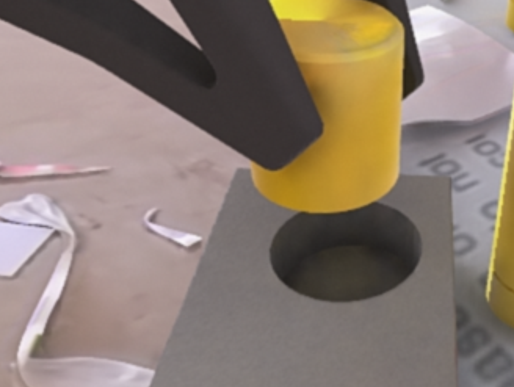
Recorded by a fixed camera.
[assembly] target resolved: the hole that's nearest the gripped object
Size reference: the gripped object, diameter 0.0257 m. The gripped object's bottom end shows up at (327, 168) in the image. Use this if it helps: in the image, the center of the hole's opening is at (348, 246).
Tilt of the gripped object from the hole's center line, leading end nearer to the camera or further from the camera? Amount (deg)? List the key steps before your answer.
If it were straight, the gripped object would be seen about 53° from end-on
It's seen about 54° from end-on
Its top leans 54 - 53 = 1° further from the camera, so its leading end points nearer to the camera
Answer: nearer, 1°
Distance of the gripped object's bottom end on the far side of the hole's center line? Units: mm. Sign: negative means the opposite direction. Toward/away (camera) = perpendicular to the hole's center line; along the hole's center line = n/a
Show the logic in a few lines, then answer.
Leading end at (327, 168), hole at (348, 246)
Gap along the axis ≈ 25.1 mm
Pushed straight in, it lands at (332, 265)
Its miss has a component of 18.2 px nearer to the camera
Scale that way ≈ 3.36 px/mm
Offset = 18.2 / 3.36 = 5.4 mm
Answer: -5.4
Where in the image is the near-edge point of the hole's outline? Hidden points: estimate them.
(351, 301)
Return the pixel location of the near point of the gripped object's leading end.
(328, 212)
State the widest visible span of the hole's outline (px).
153 px
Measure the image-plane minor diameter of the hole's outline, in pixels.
102 px
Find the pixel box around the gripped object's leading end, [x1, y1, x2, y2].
[252, 131, 398, 212]
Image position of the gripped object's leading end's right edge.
(398, 166)
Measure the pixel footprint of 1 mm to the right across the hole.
4.9
